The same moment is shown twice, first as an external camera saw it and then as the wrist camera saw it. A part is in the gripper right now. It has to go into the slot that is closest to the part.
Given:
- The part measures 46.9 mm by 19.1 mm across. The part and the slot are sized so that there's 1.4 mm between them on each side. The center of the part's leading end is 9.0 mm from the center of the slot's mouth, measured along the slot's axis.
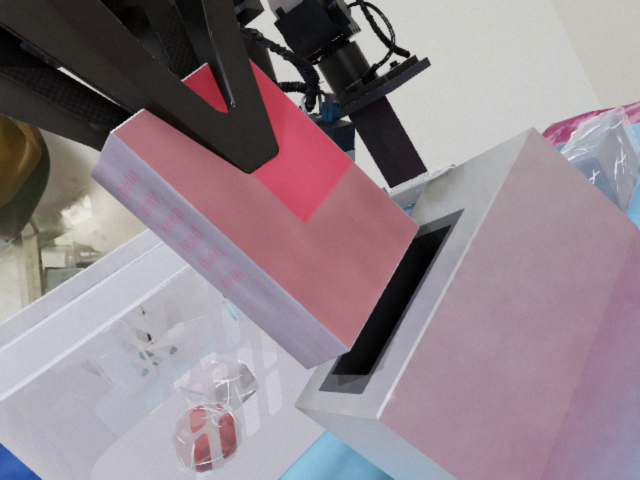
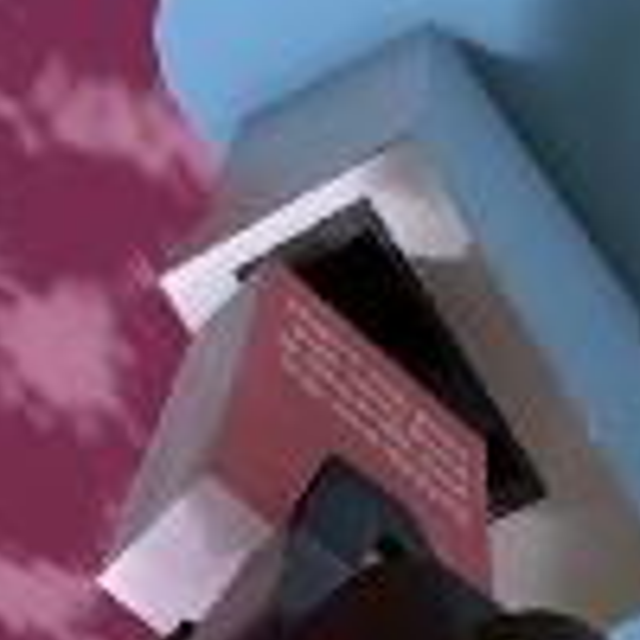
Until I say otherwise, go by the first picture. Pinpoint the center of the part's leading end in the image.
[366, 295]

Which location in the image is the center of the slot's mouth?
[391, 299]

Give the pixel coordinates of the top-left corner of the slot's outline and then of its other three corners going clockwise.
[410, 239], [452, 224], [368, 375], [331, 374]

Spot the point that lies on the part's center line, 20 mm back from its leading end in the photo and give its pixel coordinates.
[312, 243]

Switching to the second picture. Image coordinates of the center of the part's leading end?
[339, 388]

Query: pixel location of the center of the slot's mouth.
[392, 383]

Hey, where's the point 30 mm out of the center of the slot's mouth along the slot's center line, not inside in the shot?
[375, 458]

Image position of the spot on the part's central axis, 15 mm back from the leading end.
[333, 431]

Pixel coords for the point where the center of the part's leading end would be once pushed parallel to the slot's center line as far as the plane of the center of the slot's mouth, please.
[346, 368]

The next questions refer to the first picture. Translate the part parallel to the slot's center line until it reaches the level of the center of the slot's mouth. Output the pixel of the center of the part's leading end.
[391, 315]

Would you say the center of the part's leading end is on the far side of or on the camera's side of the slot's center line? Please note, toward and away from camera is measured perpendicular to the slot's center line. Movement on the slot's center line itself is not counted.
camera's side

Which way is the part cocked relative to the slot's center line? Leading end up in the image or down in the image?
down

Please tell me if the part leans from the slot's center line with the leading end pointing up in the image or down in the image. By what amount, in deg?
4° down

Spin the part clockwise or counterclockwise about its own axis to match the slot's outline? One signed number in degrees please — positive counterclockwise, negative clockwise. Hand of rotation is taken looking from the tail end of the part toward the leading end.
-15

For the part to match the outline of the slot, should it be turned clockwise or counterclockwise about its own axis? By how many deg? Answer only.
15° clockwise

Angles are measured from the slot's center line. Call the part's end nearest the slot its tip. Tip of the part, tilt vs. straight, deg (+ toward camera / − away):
3°

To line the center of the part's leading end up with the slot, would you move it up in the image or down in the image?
up
